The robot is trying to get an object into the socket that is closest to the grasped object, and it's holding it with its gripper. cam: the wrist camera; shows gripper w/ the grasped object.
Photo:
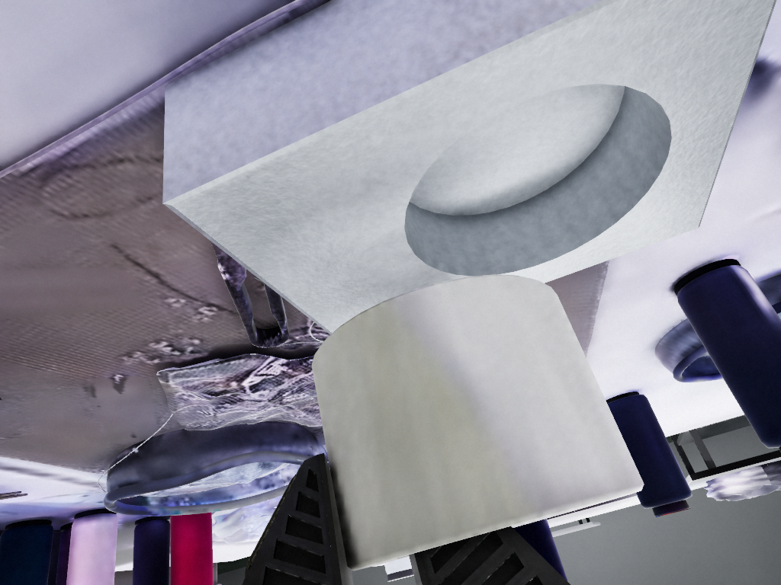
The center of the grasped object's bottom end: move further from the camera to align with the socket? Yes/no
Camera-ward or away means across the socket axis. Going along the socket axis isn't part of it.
No
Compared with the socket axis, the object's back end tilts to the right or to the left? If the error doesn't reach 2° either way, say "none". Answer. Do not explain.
none
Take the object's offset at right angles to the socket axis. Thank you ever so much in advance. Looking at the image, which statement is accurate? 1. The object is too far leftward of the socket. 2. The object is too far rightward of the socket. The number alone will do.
1
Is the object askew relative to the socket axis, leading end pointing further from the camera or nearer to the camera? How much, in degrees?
Nearer, 2°
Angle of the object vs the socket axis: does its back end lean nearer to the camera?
No
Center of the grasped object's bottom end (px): (435, 340)
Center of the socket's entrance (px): (533, 200)
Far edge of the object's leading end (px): (460, 371)
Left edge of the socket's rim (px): (410, 248)
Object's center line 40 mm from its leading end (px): (485, 502)
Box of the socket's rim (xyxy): [405, 84, 671, 276]
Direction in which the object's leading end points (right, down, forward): [-0.24, -0.85, 0.47]
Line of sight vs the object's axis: 69°
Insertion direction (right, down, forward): [-0.21, -0.84, 0.50]
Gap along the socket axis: 24.3 mm
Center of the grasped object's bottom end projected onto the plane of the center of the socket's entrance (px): (413, 264)
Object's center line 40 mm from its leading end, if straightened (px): (482, 503)
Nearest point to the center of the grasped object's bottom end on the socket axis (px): (571, 278)
